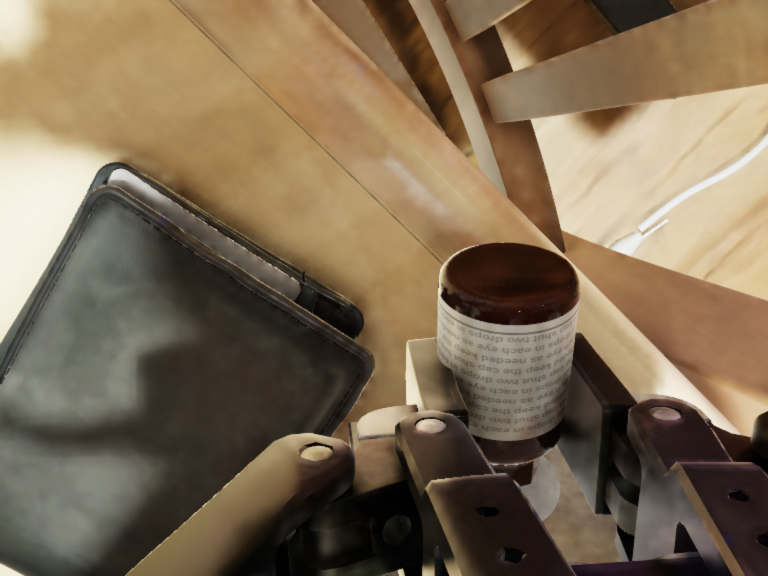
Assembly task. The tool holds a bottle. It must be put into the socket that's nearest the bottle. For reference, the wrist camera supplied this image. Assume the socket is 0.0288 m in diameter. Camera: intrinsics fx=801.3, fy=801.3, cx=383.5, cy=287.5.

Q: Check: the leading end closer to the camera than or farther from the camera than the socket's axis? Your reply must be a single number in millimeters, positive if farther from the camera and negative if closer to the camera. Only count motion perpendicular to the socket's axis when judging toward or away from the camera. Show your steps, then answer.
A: Leading end at (496, 462), socket at (495, 481)
Gap along the axis ≈ 9.4 mm
Pushed straight in, it lands at (494, 492)
Its miss has a component of 11.0 px closer to the camera
Scale that way ≈ 3.35 px/mm
Offset = 11.0 / 3.35 = 3.3 mm
=> -3.3
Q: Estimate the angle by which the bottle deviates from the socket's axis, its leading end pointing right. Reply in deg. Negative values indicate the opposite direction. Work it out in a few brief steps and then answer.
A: Leading end at (496, 462)
30 mm back along its center line: (504, 346)
If it were straight, that would be at (504, 351)
The difference has a component of 0.8 px left
At about 5.18 px/mm, that's 0.8 / 5.18 = 0.2 mm
Its back end leans asin(0.2 / 30) = 0° that way
=> 0
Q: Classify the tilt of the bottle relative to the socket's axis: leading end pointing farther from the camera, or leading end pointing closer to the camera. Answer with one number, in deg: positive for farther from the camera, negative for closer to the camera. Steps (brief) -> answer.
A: If it were straight, the bottle would be seen about 45° from end-on
It's seen about 48° from end-on
Its back end leans 48 - 45 = 3° farther from the camera, so its leading end points closer to the camera
=> -3
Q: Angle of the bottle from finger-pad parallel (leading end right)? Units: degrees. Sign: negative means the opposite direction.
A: 1
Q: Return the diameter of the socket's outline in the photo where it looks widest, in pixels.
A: 130 px
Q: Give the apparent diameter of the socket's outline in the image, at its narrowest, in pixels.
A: 95 px
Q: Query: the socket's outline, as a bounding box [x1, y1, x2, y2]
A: [431, 437, 560, 532]
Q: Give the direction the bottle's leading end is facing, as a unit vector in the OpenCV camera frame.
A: [0.02, 0.87, 0.50]
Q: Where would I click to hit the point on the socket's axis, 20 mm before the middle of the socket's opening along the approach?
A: (499, 414)
